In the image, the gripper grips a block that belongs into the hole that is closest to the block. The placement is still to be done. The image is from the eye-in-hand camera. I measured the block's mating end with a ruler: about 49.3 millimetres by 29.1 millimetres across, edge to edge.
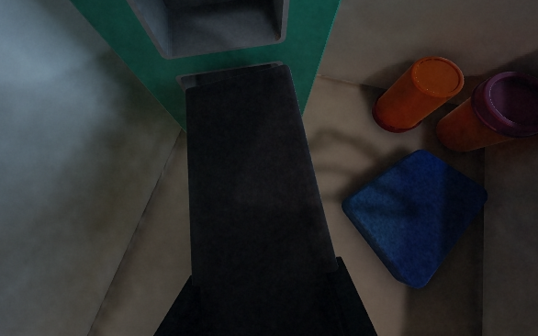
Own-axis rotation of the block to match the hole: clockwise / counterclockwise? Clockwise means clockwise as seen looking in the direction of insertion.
clockwise
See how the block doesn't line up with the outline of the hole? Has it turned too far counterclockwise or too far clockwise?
counterclockwise
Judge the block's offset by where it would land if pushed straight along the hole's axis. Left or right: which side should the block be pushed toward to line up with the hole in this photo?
left
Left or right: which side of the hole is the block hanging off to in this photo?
right
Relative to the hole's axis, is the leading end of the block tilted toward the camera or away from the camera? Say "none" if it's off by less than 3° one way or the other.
none
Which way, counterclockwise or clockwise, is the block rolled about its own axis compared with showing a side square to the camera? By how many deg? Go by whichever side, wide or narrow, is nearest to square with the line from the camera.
10° counterclockwise
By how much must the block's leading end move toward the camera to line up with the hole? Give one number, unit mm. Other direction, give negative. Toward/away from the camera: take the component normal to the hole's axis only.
-11.7
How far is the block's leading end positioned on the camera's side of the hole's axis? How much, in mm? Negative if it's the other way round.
11.7
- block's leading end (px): (241, 91)
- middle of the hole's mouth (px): (233, 88)
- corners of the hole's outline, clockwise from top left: (179, 77), (278, 62), (276, 96), (197, 107)
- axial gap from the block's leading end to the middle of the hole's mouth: 11.2 mm
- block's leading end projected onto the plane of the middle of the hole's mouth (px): (239, 73)
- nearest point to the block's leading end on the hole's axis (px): (235, 104)
